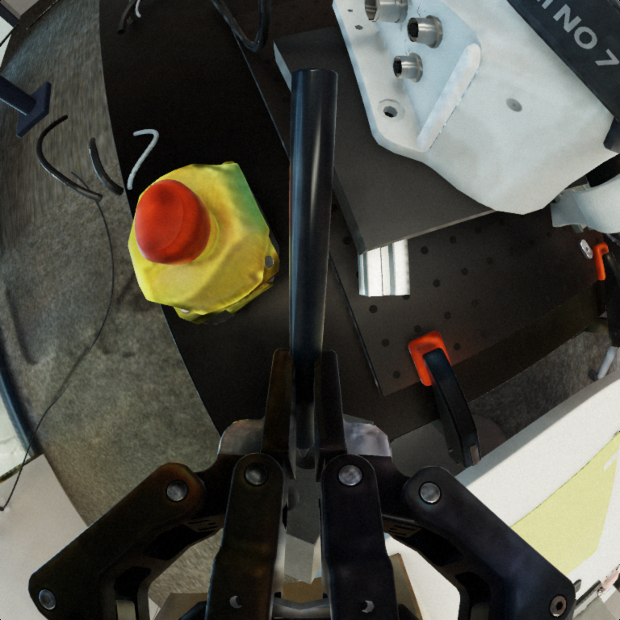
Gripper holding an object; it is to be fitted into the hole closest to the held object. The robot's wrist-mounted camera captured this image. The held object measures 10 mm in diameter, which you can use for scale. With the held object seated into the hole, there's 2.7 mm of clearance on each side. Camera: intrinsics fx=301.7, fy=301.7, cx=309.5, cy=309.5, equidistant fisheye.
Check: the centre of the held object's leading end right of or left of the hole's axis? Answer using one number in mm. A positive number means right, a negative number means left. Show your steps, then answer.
Leading end at (302,455), hole at (307,457)
Gap along the axis ≈ 3.1 mm
Pushed straight in, it lands at (302,460)
Its miss has a component of 5.0 px left
Scale that way ≈ 2.1 px/mm
Offset = 5.0 / 2.1 = 2.4 mm
Answer: -2.4
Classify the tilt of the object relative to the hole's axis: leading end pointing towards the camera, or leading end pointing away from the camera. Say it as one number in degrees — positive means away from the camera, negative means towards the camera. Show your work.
Leading end at (302,455)
50 mm back along its center line: (304,386)
If it were straight, that would be at (304,367)
The difference has a component of 16.2 px towards the camera
At about 1.51 px/mm, that's 16.2 / 1.51 = 10.7 mm
Its rear end leans asin(10.7 / 50) = 12° that way, so its leading end points away from the camera
Answer: +12
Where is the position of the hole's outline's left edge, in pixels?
(291,456)
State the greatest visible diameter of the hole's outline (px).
32
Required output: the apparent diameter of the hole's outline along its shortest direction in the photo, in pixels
23
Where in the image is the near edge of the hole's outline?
(307,469)
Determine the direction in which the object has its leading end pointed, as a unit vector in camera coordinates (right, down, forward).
[-0.03, 0.84, 0.55]
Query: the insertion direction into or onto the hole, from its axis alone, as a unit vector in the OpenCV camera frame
[-0.02, 0.93, 0.36]
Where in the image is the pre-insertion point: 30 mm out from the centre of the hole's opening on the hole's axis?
(309,411)
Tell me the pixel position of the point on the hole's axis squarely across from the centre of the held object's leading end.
(307,453)
